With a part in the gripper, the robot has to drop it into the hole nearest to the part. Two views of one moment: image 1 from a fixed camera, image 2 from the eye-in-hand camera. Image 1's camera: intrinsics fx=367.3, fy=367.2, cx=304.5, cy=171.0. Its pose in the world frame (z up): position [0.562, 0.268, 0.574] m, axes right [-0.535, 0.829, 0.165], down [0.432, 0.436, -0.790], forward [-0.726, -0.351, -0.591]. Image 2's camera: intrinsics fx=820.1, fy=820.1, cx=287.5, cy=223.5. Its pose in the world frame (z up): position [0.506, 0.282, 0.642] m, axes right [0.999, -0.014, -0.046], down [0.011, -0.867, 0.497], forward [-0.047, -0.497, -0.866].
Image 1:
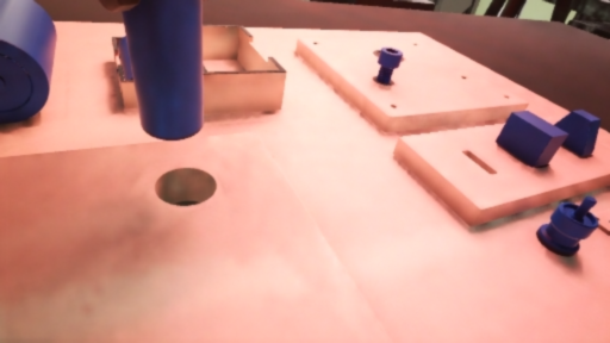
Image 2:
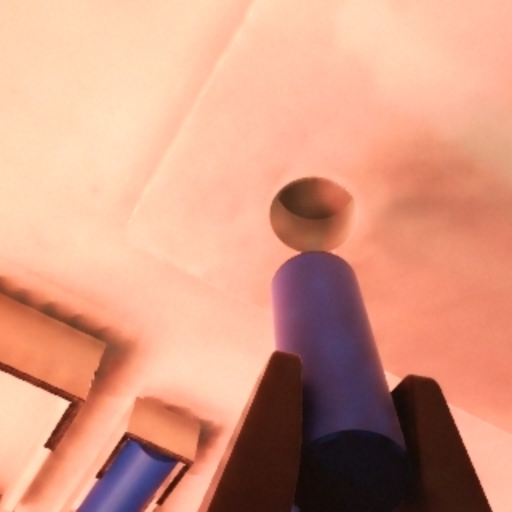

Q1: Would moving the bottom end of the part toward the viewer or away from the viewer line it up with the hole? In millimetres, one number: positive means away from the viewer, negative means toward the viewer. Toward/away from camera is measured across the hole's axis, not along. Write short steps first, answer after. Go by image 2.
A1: Image 2: leading end at (314, 289), hole at (313, 216)
Image 1: leading end at (173, 122), hole at (186, 185)
Let g be the gap along the axis, d the offset away from image 2's camera, and s the offset to the right in image 2
s ≈ 0.6 mm
In image 2 it looks 12.9 mm out along the axis: 0.49 g + 0.87 d = 12.9
In image 1 it looks 16.8 mm out along the axis: 0.77 g + 0.49 d - 0.41 s = 16.8
Solving: g = 19.8 mm, d = 3.7 mm
Final answer: -3.7
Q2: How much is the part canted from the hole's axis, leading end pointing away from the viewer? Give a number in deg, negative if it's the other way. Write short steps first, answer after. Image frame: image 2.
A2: Leading end at (314, 289)
30 mm back along its center line: (333, 389)
If it were straight, that would be at (310, 404)
The difference has a component of 14.6 px toward the viewer
At about 5.22 px/mm, that's 14.6 / 5.22 = 2.8 mm
Its tail end leans asin(2.8 / 30) = 5° that way, so its leading end points away from the viewer
Final answer: 5
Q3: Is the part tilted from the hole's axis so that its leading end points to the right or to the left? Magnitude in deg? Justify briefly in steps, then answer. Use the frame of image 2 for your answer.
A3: Leading end at (314, 289)
30 mm back along its center line: (333, 389)
If it were straight, that would be at (310, 404)
The difference has a component of 21.8 px to the right
At about 6.86 px/mm, that's 21.8 / 6.86 = 3.2 mm
Its tail end leans asin(3.2 / 30) = 6° that way, so its leading end points to the left
Final answer: left, 6°
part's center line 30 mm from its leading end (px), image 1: (162, 8)
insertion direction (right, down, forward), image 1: [-0.16, 0.79, 0.59]
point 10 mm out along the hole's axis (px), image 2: (312, 242)
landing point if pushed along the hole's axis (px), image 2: (316, 232)
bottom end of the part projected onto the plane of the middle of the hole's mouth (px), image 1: (176, 180)
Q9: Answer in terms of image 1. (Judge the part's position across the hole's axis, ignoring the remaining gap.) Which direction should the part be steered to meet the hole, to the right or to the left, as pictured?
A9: It should be steered to the right.
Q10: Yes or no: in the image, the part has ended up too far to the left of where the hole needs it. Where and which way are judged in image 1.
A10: Yes
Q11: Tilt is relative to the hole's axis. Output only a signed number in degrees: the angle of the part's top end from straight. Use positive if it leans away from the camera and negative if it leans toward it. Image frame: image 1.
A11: -8
